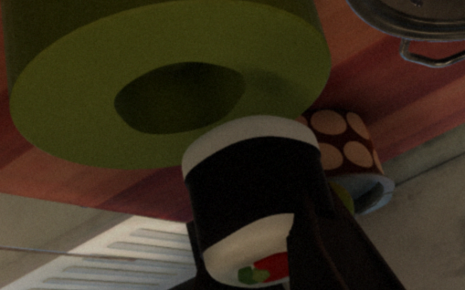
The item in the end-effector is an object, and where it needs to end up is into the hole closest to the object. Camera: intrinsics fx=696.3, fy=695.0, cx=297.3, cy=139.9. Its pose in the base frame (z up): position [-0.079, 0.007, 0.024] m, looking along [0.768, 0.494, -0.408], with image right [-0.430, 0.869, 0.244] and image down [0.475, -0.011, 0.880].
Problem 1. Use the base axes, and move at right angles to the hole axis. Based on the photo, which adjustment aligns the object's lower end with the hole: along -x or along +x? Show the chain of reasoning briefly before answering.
Move right ≈ -13.4 mm, along [-0.43, 0.90, 0.00]
Move to the far side ≈ 3.8 mm, along [0.90, 0.43, 0.00]
x: -13.4 × -0.43 + 3.8 × 0.9 = 9.2 mm
Answer: +x
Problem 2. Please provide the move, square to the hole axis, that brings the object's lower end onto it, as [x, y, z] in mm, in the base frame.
[9.2, -10.5, 0.0]
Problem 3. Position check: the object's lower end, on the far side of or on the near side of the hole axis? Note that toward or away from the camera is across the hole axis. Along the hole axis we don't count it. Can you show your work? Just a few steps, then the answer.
Leading end at [245, 151], hole at [179, 100]
Gap along the axis ≈ 20.0 mm
Pushed straight in, it lands at [228, 83]
Its miss has a component of 7.2 px to the near side
Scale that way ≈ 1.91 px/mm
Offset = 7.2 / 1.91 = 3.8 mm
Answer: Near side
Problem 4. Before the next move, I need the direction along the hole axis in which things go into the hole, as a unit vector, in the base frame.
[0.00, 0.00, -1.00]
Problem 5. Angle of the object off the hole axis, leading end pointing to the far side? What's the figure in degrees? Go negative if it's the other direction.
5
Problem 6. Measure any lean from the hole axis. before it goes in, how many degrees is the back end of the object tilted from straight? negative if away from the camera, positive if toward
+5°
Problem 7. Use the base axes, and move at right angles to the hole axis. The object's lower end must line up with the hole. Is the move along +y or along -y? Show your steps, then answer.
Move right ≈ -13.4 mm, along [-0.43, 0.90, 0.00]
Move to the far side ≈ 3.8 mm, along [0.90, 0.43, 0.00]
y: -13.4 × 0.9 + 3.8 × 0.43 = -10.4 mm
Answer: -y
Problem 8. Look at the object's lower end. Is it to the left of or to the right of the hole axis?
Right
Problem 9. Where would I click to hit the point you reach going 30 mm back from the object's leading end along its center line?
[272, 262]
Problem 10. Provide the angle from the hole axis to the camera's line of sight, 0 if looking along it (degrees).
61 deg
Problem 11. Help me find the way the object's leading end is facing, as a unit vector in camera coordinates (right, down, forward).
[-0.24, -0.84, 0.49]
